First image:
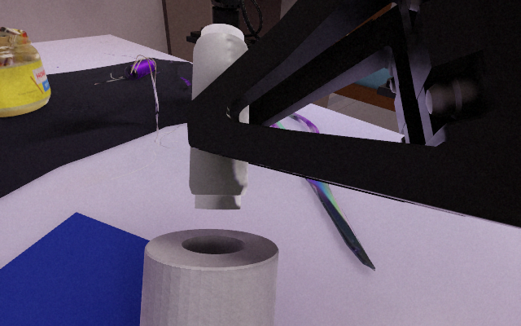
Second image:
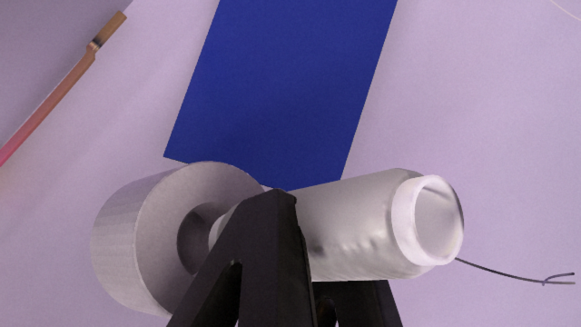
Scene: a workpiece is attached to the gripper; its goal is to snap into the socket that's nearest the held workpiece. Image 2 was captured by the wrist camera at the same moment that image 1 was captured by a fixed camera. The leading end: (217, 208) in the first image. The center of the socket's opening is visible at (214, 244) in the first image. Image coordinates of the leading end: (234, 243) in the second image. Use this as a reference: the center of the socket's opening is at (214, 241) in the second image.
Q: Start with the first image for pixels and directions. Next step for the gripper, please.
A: Tilt the workpiece's rear end 2 degrees right and 6 degrees towards the camera, pivoting on its leading end. Then slide it straight in.
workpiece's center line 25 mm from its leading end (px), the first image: (219, 131)
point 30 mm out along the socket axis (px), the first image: (220, 149)
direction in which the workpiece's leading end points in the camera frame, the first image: [-0.01, 0.99, -0.10]
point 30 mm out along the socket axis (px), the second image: (277, 239)
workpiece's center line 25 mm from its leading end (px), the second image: (303, 234)
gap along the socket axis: 11.3 mm
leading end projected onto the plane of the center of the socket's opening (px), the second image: (212, 243)
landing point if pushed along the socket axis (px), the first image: (215, 244)
